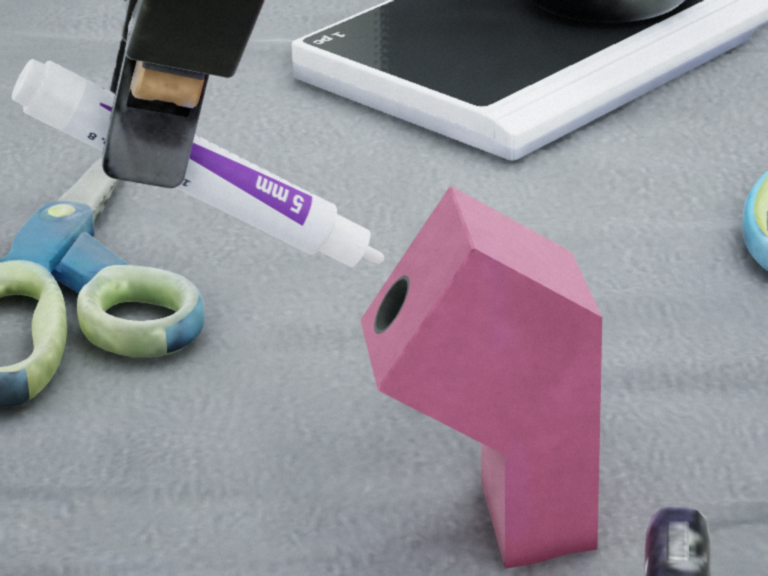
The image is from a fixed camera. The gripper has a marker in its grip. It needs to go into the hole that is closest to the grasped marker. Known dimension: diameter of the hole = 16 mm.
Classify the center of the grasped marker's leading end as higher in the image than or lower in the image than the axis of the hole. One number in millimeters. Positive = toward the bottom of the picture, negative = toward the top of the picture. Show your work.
Leading end at [383, 260], hole at [391, 304]
Gap along the axis ≈ 8.0 mm
Pushed straight in, it lands at [407, 273]
Its miss has a component of 35.3 px toward the top of the picture
Scale that way ≈ 3.6 px/mm
Offset = 35.3 / 3.6 = 9.8 mm
=> -9.8

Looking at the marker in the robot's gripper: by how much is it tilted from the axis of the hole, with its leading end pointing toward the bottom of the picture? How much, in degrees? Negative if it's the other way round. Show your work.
Leading end at [383, 260]
50 mm back along its center line: [226, 181]
If it were straight, that would be at [227, 177]
The difference has a component of 3.9 px toward the bottom of the picture
At about 3.71 px/mm, that's 3.9 / 3.71 = 1.1 mm
Its back end leans asin(1.1 / 50) = 1° that way, so its leading end points toward the top of the picture
=> -1

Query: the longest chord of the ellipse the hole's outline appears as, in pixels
57 px

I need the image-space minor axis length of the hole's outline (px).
19 px

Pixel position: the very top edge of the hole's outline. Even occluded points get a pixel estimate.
[405, 279]

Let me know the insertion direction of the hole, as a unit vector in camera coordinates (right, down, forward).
[0.84, 0.44, 0.32]

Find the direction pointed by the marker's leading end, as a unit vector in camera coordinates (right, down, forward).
[0.84, 0.42, 0.33]
